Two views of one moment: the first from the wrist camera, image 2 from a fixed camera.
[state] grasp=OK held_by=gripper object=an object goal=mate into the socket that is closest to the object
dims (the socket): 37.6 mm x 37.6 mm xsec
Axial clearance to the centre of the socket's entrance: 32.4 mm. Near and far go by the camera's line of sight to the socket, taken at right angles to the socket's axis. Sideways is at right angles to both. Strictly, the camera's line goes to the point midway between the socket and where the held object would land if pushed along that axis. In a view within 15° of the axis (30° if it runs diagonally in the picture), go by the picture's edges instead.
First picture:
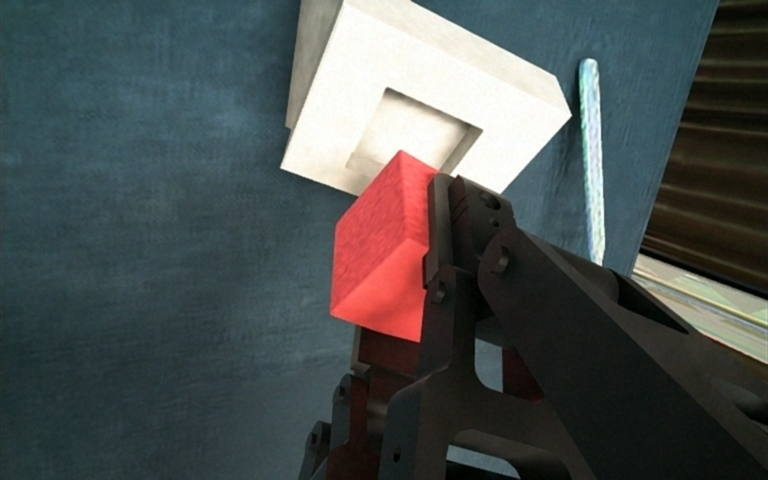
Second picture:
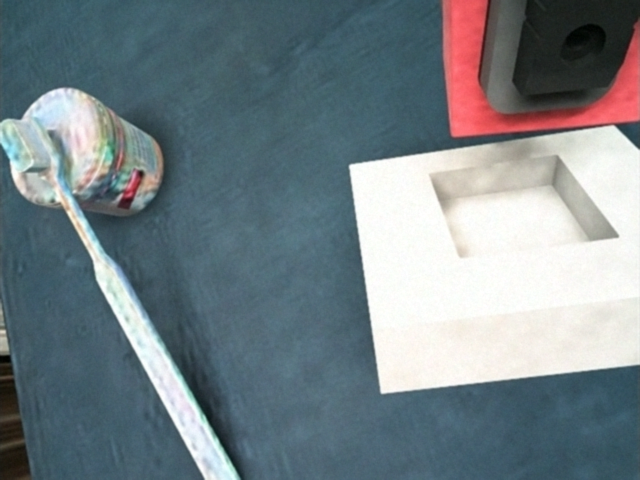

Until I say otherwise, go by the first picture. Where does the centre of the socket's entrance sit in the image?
(411, 149)

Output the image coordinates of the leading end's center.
(411, 212)

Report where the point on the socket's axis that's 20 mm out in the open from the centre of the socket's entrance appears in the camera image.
(411, 186)

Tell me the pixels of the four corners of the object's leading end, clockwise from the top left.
(400, 147), (491, 200), (421, 263), (335, 223)

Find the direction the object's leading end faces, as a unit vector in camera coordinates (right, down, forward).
[-0.03, -0.72, 0.69]

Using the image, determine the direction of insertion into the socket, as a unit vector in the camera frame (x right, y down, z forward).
[0.04, -0.75, 0.66]

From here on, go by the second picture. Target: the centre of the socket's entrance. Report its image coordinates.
(513, 201)

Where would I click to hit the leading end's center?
(527, 87)

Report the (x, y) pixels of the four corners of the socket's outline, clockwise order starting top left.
(428, 173), (557, 154), (620, 237), (459, 258)

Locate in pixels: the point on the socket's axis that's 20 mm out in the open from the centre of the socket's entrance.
(521, 135)

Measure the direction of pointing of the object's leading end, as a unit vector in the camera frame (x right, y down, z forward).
[0.19, 0.70, 0.69]

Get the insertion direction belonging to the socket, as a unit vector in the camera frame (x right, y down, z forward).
[0.15, 0.75, 0.65]

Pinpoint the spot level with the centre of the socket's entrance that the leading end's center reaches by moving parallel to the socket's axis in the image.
(513, 202)

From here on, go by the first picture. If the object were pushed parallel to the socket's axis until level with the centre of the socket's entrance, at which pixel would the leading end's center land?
(411, 148)

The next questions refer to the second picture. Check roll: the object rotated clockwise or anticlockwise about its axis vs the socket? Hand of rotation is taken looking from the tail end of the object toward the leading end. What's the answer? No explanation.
clockwise

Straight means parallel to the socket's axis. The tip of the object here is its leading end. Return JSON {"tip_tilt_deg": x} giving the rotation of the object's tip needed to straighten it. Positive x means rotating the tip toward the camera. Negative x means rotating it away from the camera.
{"tip_tilt_deg": 4}

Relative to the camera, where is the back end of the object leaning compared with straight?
Toward the camera

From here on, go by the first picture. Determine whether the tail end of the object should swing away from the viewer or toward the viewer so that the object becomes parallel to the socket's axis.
away

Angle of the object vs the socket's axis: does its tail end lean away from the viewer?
no
